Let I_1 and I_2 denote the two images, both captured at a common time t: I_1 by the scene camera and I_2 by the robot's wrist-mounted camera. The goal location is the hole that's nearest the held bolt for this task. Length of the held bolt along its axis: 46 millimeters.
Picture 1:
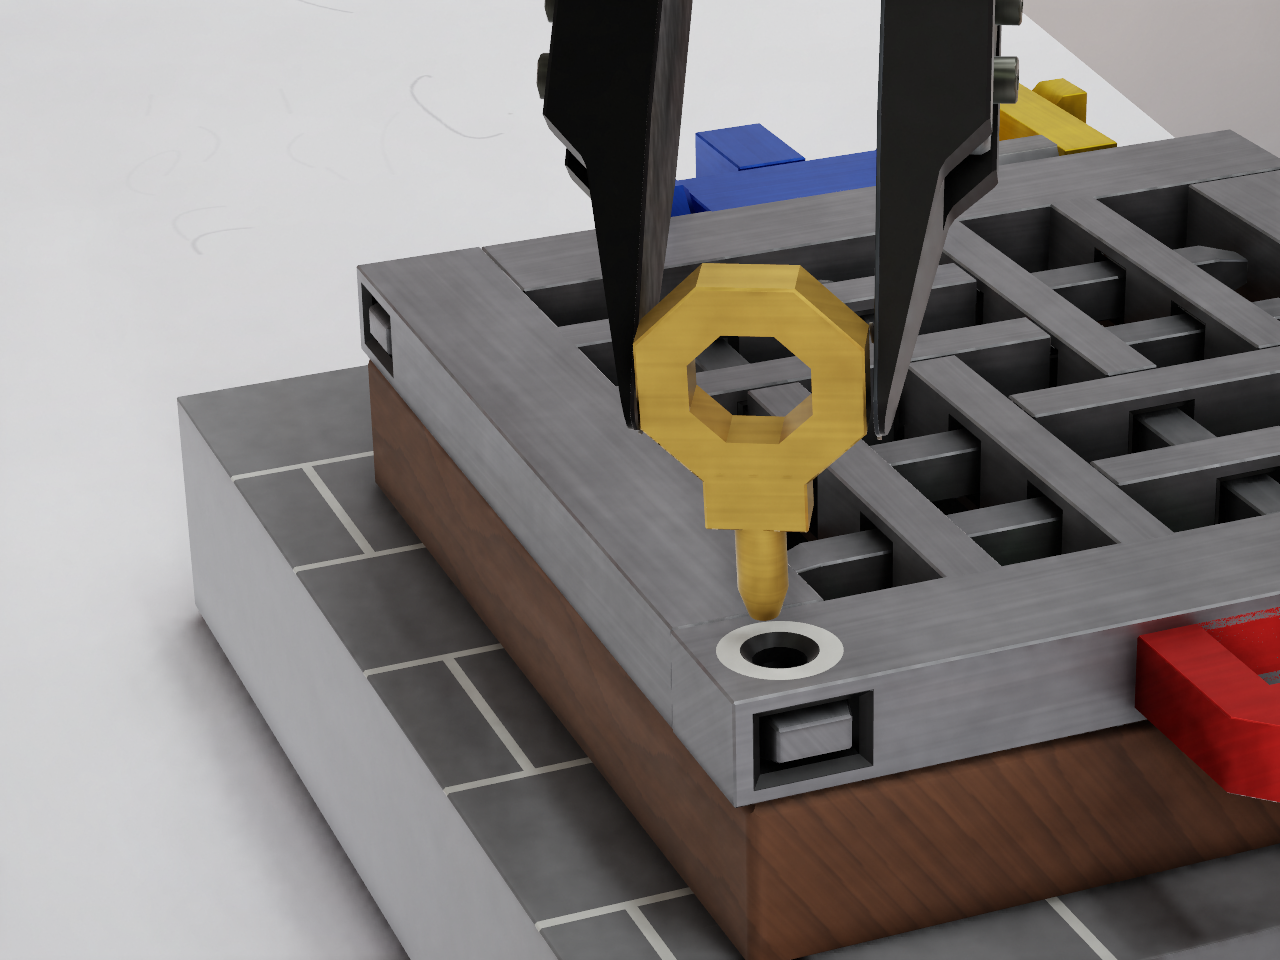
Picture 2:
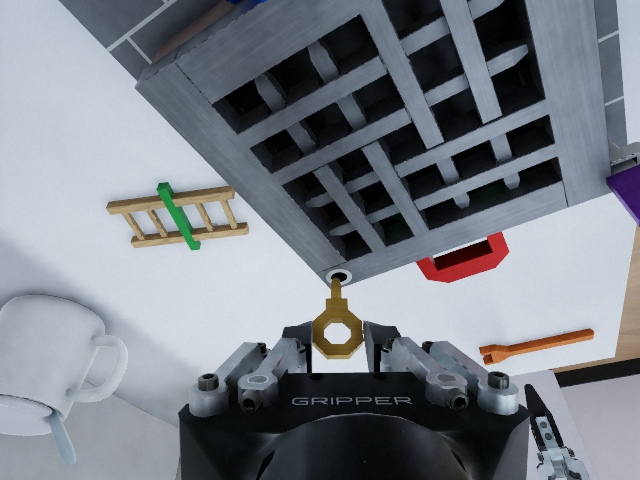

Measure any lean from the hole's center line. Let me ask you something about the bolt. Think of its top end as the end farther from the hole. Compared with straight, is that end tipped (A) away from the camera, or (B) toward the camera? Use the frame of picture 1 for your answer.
B
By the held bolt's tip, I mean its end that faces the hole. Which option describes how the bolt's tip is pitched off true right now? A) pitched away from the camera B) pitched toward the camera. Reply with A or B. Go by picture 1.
A
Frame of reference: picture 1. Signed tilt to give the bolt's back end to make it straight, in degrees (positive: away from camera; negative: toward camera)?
+7.6°
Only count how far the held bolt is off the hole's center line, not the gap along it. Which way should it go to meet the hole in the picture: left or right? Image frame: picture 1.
Right
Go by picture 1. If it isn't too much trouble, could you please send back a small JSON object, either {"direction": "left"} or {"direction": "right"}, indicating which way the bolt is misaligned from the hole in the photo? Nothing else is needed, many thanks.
{"direction": "left"}
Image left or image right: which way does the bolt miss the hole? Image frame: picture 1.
Image left
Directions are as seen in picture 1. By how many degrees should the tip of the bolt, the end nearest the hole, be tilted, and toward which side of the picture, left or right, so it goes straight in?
1.8° to the left
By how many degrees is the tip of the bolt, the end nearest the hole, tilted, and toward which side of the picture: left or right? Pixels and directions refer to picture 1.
1.8° to the right
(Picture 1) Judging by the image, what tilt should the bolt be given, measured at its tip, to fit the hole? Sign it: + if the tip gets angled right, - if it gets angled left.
-1.8°
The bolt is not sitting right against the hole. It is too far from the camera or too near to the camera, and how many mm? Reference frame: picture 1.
Too far from the camera, by 3 mm.
